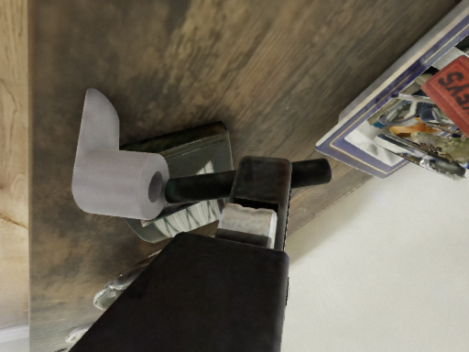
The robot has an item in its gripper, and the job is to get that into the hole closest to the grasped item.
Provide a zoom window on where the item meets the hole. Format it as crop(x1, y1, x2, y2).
crop(150, 110, 280, 240)
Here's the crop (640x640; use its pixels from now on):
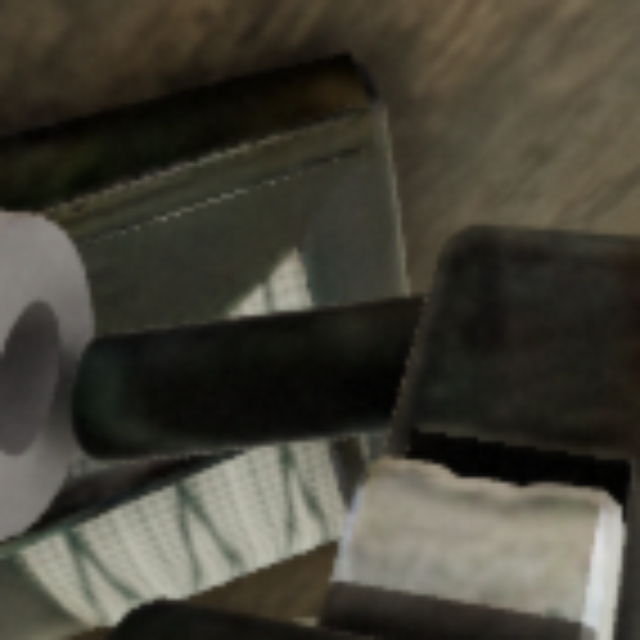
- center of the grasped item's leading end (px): [86, 401]
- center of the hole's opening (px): [27, 377]
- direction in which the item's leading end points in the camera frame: [-0.98, 0.13, 0.15]
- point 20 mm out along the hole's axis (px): [250, 400]
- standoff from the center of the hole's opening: 1.9 mm
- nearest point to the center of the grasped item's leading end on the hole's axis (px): [48, 379]
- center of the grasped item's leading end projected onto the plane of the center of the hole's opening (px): [68, 399]
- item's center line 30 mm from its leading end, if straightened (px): [398, 433]

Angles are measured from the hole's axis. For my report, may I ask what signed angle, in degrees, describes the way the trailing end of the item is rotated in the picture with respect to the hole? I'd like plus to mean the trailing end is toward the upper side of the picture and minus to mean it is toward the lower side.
+13°

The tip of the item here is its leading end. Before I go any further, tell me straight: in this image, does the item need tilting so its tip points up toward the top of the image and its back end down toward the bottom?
Yes

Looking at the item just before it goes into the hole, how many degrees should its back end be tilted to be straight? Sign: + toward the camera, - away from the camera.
-3°

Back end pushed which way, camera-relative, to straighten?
Away from the camera.

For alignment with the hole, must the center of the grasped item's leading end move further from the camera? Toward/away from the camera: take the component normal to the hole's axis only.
no
